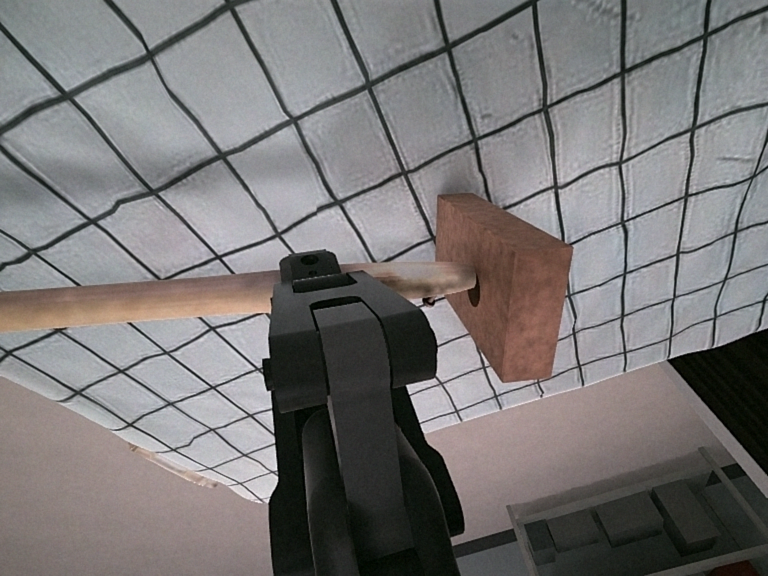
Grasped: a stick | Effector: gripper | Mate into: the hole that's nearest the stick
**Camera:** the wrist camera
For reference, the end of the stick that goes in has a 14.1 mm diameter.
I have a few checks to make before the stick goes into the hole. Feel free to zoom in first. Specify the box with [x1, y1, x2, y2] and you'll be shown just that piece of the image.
[340, 200, 490, 350]
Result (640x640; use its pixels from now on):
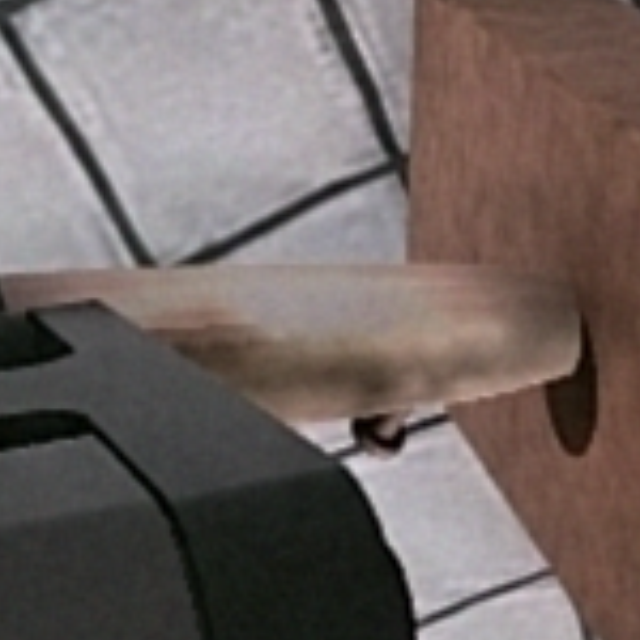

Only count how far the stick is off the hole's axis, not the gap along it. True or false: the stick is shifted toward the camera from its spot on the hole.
True

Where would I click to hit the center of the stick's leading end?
(563,324)

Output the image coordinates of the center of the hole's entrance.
(569,377)

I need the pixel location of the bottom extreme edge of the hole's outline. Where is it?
(575,458)

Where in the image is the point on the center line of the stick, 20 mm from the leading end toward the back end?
(370,338)

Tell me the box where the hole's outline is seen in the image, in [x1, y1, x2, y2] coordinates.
[542, 296, 598, 458]

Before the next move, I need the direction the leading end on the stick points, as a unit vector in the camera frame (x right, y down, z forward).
[0.99, -0.08, 0.11]

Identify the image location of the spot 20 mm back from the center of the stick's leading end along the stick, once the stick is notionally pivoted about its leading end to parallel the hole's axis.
(370,339)

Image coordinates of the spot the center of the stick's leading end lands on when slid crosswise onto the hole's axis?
(552,378)
